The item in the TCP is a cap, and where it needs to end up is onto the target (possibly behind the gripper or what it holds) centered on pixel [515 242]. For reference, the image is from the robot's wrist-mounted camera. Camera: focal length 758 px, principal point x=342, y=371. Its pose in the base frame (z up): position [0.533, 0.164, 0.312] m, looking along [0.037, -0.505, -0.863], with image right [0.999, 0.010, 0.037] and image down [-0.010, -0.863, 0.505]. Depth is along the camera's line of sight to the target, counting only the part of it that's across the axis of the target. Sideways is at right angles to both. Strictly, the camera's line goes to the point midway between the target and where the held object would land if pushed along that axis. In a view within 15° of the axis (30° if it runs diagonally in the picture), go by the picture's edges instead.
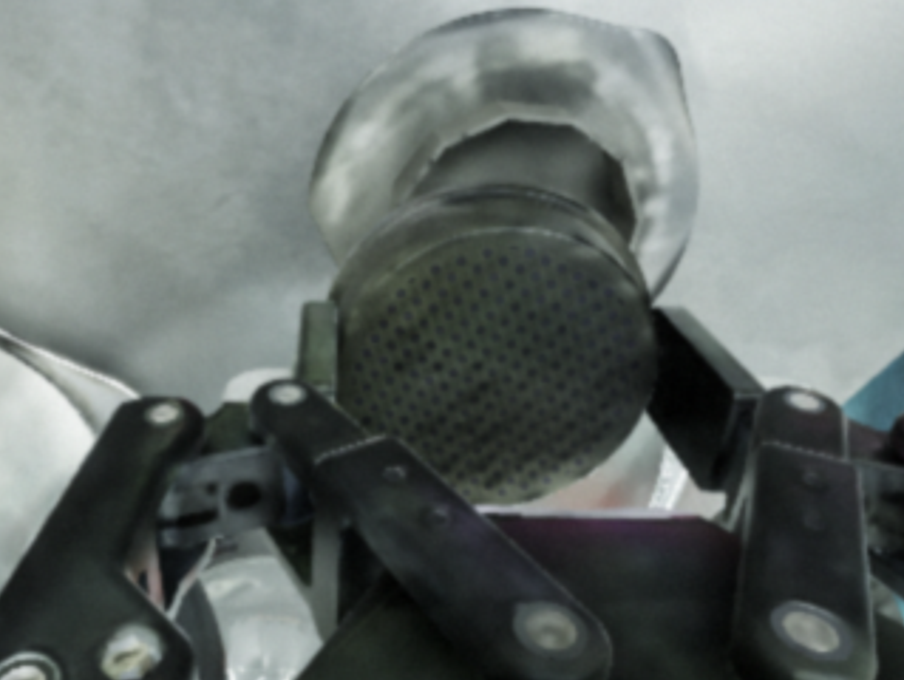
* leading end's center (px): x=481, y=341
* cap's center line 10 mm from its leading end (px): x=488, y=363
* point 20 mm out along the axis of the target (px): x=536, y=273
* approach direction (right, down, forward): [-0.04, -0.50, 0.86]
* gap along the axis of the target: 27.3 mm
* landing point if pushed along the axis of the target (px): x=460, y=291
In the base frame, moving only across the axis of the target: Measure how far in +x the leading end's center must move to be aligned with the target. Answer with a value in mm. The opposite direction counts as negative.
+12.7
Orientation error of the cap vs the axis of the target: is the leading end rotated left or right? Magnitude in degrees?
right, 1°
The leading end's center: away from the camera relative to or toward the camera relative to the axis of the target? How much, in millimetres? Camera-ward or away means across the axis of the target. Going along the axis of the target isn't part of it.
away, 5.1 mm
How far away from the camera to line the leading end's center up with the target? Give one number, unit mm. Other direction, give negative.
-5.1
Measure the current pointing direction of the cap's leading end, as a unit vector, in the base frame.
[0.03, -0.01, -1.00]
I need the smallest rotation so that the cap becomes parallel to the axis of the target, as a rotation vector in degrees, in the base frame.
[0, 2, 0]
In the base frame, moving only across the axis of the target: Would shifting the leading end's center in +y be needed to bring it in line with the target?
yes
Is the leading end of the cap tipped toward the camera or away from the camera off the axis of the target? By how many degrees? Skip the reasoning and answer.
away, 1°
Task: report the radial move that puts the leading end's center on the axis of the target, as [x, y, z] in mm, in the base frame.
[12.7, 13.5, 0.0]
